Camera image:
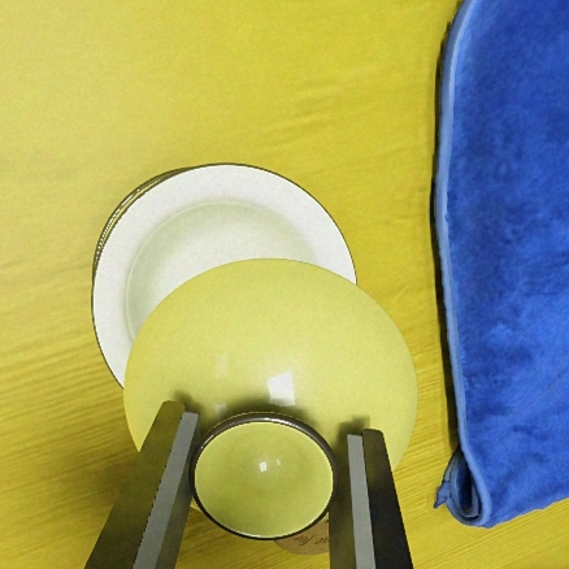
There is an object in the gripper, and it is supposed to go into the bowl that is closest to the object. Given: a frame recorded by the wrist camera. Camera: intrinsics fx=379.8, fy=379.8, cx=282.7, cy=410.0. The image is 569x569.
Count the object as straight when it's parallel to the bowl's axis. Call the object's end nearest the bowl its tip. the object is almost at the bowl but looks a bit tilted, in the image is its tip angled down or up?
its tip is angled down.
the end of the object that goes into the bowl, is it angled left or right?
right
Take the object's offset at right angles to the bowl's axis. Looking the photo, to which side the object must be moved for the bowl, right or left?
Right
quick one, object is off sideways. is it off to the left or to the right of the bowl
to the left
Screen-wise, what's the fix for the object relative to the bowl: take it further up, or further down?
Take it further up on the screen.
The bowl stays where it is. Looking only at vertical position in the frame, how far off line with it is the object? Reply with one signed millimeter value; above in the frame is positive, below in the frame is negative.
-13.9 mm
